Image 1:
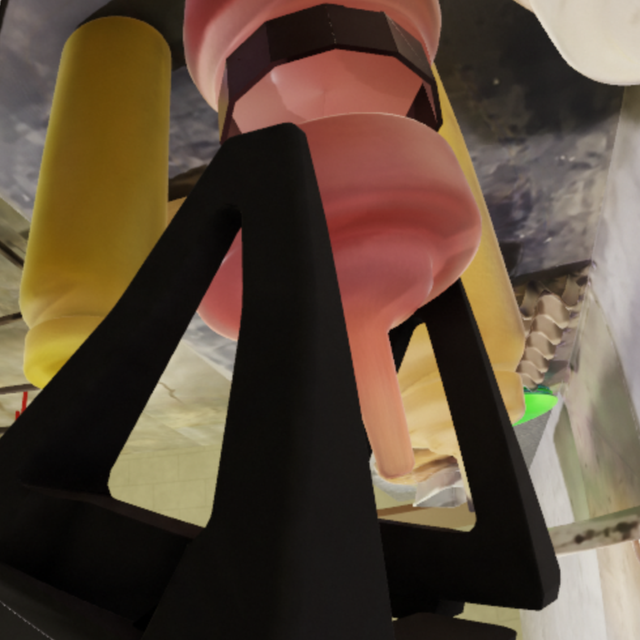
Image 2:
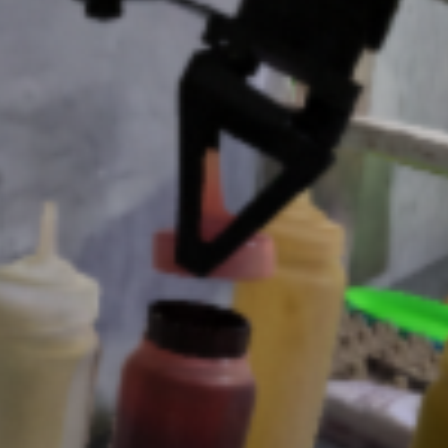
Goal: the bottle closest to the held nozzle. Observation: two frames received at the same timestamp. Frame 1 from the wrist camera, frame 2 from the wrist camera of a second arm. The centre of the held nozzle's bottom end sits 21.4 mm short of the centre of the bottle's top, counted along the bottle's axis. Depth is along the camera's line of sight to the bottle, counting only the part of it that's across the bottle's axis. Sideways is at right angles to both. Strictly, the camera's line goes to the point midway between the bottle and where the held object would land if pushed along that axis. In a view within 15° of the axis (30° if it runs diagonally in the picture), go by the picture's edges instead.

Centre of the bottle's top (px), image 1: [334, 132]
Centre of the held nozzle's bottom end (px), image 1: [321, 210]
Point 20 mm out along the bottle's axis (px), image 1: [348, 205]
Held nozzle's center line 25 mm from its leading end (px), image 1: [353, 320]
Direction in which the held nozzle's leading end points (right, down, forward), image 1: [-0.15, -0.78, 0.60]
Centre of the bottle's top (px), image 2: [199, 313]
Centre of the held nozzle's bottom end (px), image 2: [213, 271]
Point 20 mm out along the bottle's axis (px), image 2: [205, 271]
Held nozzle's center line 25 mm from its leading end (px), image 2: [214, 215]
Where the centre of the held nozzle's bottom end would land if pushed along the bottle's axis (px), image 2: [206, 317]
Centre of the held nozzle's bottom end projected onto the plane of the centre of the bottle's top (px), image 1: [308, 131]

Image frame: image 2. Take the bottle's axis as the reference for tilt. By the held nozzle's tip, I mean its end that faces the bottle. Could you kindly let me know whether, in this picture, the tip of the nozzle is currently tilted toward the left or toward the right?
The tip is tilted toward the right.

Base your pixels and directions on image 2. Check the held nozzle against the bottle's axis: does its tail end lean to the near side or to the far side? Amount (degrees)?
3° to the far side

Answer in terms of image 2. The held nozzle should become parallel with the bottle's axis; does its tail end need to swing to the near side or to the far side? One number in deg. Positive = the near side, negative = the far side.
3

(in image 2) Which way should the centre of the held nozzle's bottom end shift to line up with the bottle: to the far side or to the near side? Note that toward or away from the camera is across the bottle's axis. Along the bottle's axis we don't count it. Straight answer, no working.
Far side

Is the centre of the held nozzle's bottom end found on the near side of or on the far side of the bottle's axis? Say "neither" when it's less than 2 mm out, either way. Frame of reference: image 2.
Near side

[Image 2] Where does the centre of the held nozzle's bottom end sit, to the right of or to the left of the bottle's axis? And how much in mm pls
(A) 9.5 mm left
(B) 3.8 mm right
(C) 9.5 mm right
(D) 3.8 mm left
B

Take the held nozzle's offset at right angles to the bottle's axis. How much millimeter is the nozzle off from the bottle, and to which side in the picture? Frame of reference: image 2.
3.8 mm to the right

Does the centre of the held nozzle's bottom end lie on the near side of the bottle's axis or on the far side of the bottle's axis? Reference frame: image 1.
Near side

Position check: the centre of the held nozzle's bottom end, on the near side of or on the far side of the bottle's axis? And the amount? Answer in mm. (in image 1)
1.8 mm to the near side

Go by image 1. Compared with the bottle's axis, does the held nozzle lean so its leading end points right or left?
Left
